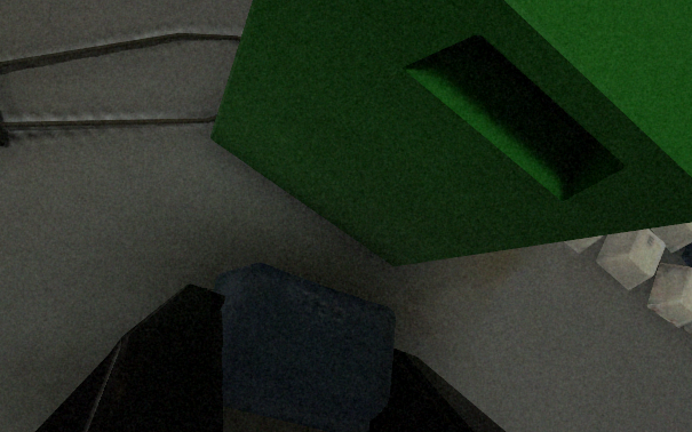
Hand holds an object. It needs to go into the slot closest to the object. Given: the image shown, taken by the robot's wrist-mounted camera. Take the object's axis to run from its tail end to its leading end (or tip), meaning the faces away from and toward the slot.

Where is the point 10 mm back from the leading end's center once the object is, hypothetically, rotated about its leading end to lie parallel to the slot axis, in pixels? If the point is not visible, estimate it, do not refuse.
(282, 350)

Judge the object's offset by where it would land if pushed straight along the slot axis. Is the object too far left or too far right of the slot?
left

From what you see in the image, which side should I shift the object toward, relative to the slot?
The right

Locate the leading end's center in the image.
(316, 290)

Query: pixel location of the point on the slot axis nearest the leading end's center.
(418, 318)

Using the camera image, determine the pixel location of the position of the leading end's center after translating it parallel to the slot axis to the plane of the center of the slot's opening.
(404, 139)

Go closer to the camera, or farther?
Closer.

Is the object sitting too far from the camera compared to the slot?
Yes

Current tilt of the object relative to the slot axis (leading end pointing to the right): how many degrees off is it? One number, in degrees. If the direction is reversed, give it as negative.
-19

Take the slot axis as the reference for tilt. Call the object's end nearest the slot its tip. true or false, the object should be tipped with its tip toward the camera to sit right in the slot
true

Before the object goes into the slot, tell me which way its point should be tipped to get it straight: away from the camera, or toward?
Toward

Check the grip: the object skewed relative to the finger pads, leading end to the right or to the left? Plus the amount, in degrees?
2 deg left

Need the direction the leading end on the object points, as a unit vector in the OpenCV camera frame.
[0.16, -0.87, 0.47]

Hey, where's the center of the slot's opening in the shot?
(518, 122)
